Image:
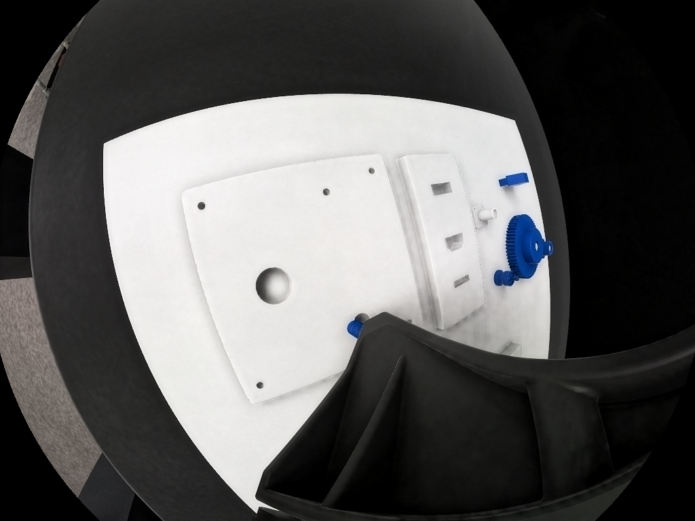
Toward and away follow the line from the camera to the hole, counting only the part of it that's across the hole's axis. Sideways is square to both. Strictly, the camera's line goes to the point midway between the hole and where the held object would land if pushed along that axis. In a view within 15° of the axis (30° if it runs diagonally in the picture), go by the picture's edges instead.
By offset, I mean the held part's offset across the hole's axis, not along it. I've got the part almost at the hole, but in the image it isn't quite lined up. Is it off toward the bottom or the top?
bottom

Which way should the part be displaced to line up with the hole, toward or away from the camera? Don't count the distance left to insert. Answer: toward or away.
away
